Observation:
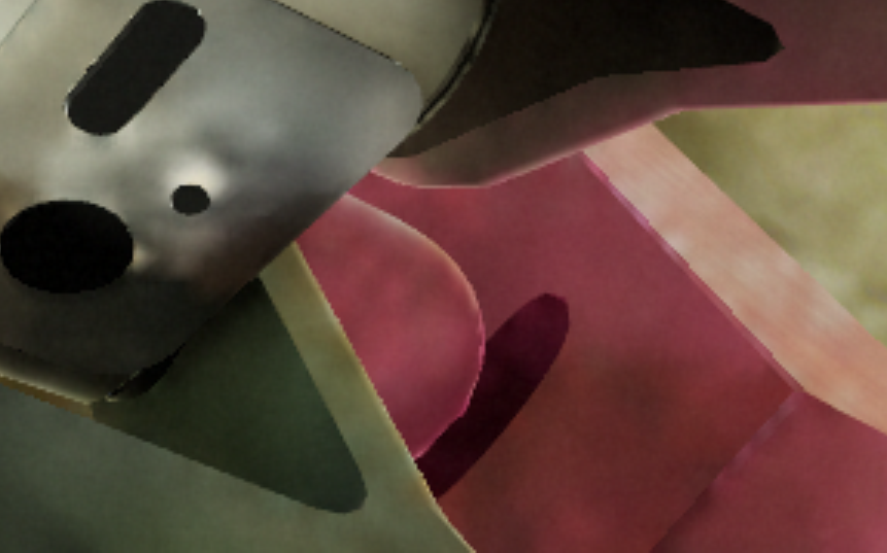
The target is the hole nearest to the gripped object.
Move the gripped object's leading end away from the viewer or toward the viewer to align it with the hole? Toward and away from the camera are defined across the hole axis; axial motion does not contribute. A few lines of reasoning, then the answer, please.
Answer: Leading end at (454, 420), hole at (480, 401)
Gap along the axis ≈ 8.8 mm
Pushed straight in, it lands at (536, 458)
Its miss has a component of 73.1 px toward the viewer
Scale that way ≈ 8.62 px/mm
Offset = 73.1 / 8.62 = 8.5 mm
Answer: Away
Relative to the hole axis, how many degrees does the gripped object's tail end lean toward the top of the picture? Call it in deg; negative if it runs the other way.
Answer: 4
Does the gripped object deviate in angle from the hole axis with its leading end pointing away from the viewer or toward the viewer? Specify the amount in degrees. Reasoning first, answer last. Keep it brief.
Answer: If it were straight, the gripped object would be seen about 51° from end-on
It's seen about 57° from end-on
Its tail end leans 57 - 51 = 6° away from the viewer, so its leading end points toward the viewer
Answer: Toward, 6 degrees
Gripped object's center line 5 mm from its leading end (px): (403, 391)
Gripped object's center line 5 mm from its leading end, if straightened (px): (405, 397)
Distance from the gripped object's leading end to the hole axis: 8.8 mm
